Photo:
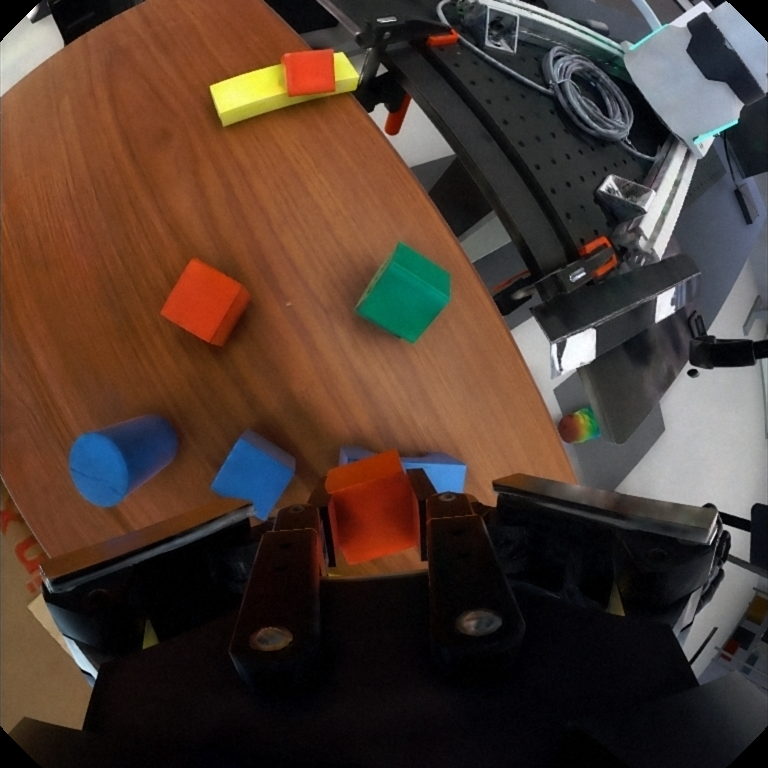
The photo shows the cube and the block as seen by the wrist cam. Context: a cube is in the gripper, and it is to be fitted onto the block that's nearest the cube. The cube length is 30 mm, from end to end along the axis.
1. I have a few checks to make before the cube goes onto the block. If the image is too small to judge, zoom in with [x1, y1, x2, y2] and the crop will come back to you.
[190, 260, 520, 590]
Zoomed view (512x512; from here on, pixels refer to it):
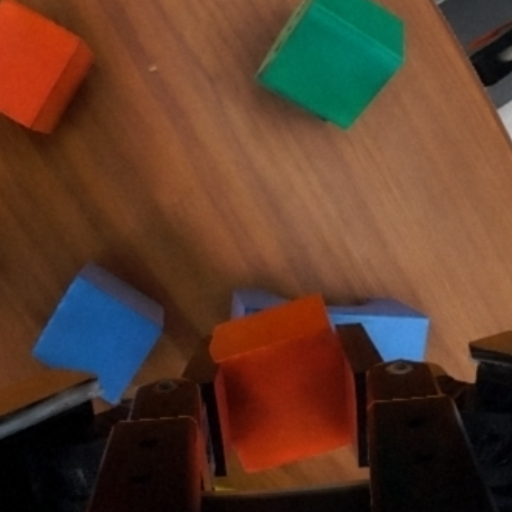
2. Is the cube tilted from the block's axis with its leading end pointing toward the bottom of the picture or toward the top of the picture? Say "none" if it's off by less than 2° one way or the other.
none
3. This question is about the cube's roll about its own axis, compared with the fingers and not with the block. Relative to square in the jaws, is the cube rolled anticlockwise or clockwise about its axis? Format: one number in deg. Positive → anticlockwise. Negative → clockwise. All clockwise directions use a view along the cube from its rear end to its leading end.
13
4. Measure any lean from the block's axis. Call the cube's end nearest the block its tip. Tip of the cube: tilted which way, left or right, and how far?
11° to the right
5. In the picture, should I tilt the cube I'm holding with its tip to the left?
Yes
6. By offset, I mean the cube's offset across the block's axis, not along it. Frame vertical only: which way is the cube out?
Toward the top
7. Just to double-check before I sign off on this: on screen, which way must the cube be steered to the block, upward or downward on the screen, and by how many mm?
Downward, 8 mm
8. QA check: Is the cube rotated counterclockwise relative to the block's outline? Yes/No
Yes
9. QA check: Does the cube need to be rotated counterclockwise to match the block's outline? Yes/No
No
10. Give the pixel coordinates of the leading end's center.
(283, 357)
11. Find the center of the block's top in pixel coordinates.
(337, 359)
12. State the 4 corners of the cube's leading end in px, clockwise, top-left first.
(214, 324), (319, 291), (351, 386), (250, 417)
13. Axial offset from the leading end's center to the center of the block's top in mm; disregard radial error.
16 mm
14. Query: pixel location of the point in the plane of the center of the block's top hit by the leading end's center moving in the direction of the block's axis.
(272, 339)
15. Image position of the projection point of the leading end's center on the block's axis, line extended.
(354, 376)
